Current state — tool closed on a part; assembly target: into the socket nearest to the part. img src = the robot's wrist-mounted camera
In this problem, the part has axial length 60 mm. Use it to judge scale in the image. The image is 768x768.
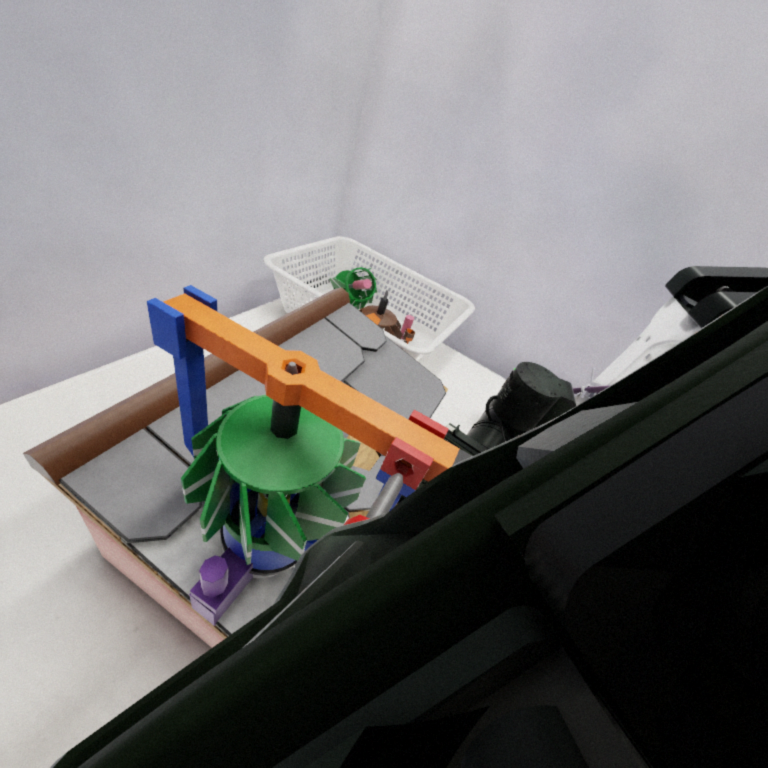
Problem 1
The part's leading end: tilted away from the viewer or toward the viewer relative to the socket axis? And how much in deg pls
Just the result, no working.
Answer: away, 11°

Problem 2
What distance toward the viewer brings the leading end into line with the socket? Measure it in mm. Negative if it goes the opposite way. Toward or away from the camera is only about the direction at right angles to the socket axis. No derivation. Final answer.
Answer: -3.5
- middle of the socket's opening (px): [403, 467]
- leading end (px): [399, 476]
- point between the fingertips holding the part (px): [364, 551]
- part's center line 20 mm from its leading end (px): [380, 509]
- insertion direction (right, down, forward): [0.43, -0.50, 0.75]
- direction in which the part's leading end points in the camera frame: [0.36, -0.36, 0.86]
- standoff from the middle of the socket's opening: 7.9 mm
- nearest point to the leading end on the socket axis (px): [396, 480]
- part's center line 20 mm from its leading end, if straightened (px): [376, 515]
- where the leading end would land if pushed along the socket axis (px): [406, 463]
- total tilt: 11°
